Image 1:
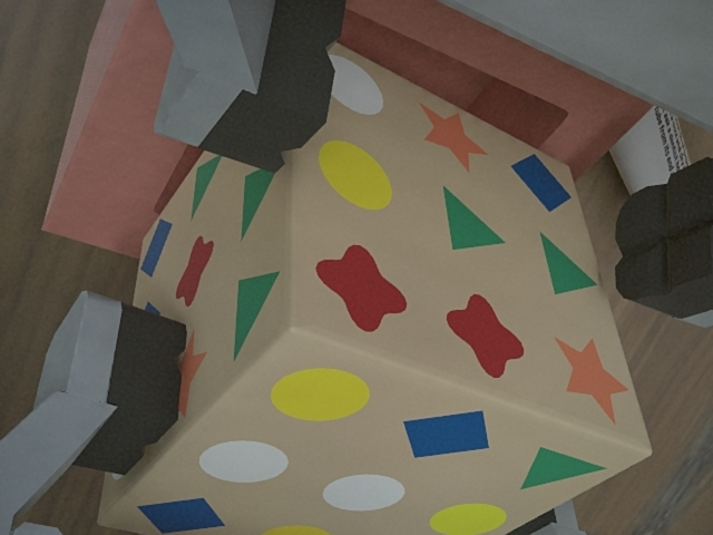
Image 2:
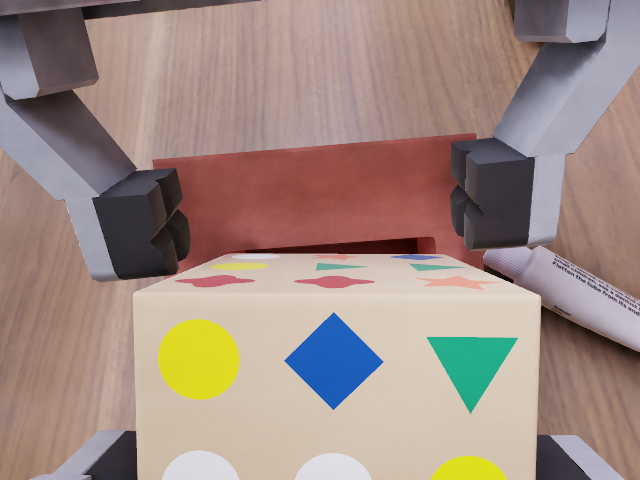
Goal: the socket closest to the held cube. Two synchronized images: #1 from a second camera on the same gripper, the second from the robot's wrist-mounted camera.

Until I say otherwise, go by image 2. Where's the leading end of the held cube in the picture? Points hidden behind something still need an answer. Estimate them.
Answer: (335, 361)
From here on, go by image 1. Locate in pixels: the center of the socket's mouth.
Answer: (351, 164)
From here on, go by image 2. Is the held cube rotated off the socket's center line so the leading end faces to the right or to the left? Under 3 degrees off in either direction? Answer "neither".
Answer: neither
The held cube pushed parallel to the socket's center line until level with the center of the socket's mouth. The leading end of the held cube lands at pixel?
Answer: (335, 350)
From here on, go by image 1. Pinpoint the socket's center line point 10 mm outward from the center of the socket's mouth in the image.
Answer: (353, 203)
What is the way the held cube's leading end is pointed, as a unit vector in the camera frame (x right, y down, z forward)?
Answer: [-0.04, -0.76, 0.64]
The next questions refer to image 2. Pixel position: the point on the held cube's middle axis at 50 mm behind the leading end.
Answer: (333, 467)
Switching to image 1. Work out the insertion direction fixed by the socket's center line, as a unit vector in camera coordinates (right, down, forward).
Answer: [-0.04, -0.77, 0.64]
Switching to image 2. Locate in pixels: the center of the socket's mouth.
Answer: (336, 347)
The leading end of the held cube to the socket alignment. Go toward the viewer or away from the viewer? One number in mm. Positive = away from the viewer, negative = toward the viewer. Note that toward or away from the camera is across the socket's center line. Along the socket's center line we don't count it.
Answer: -0.8
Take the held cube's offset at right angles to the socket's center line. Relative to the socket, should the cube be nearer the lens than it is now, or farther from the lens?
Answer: Nearer
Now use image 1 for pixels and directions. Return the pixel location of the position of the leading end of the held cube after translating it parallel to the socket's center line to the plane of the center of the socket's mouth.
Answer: (347, 166)
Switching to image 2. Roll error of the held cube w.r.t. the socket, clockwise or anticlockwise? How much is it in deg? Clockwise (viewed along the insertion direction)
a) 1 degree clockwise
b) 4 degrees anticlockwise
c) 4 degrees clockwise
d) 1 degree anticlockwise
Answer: c
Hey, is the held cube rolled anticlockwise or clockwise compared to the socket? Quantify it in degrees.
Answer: Clockwise, 4 degrees
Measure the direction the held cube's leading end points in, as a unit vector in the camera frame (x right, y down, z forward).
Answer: [0.04, -0.07, 1.00]
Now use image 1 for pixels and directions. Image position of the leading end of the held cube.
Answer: (349, 202)
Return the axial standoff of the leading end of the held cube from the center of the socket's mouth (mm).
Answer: 9.4 mm
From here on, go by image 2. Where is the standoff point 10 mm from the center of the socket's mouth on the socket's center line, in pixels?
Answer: (336, 359)
